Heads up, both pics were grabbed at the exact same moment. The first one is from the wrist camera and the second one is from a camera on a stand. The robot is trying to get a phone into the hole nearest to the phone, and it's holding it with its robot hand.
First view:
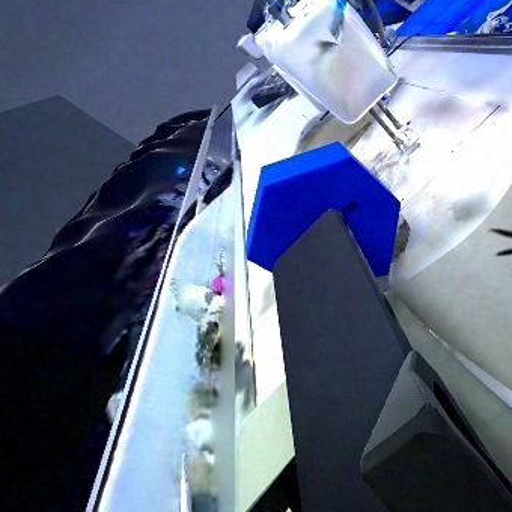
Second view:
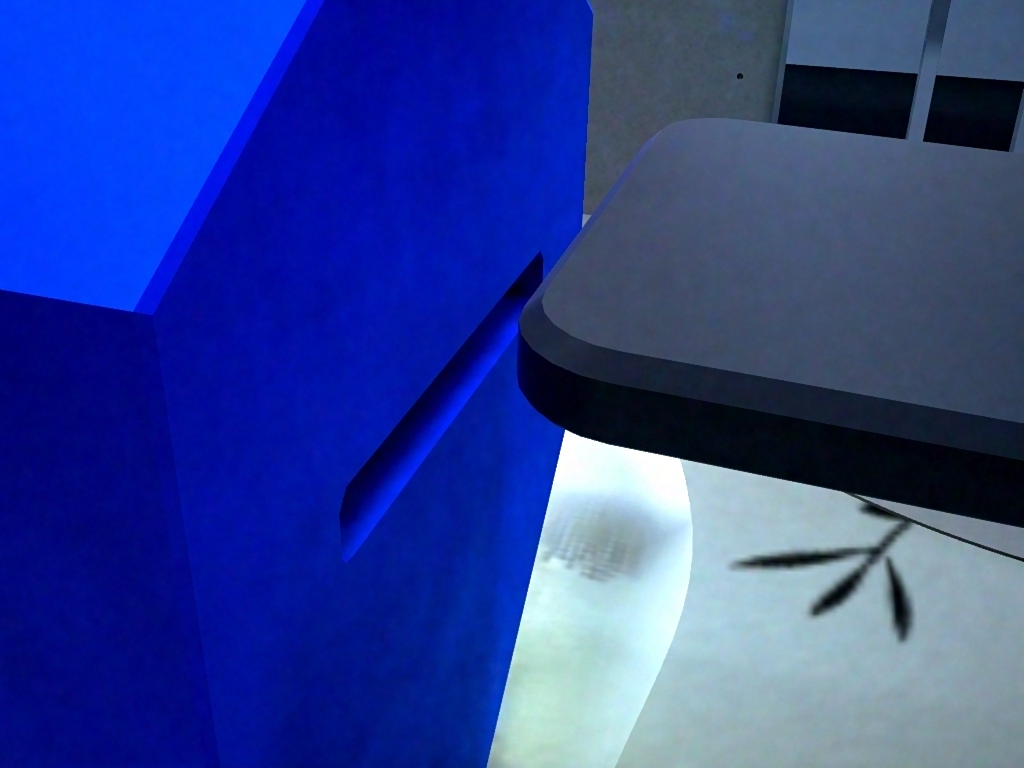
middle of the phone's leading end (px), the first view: [304, 236]
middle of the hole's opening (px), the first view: [326, 230]
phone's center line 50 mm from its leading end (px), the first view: [318, 287]
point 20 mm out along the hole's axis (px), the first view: [332, 245]
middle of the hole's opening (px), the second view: [463, 375]
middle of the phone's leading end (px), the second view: [594, 230]
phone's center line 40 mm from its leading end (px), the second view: [966, 286]
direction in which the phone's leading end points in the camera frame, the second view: [-0.95, -0.18, 0.25]
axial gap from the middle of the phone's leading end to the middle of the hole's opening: 18.7 mm
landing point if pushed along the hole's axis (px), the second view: [440, 210]
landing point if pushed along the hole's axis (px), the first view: [300, 222]
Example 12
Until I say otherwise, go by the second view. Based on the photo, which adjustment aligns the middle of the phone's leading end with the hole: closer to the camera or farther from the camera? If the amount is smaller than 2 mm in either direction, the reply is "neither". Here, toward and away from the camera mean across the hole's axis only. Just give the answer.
farther
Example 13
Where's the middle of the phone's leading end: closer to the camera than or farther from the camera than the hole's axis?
closer
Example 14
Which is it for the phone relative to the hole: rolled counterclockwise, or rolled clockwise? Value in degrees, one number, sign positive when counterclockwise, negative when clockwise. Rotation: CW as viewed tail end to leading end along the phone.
1
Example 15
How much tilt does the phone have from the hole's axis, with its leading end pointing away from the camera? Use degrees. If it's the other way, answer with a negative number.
0
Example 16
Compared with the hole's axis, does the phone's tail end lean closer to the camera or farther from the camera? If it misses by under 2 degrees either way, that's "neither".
neither
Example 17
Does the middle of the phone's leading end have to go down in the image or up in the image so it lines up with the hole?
down
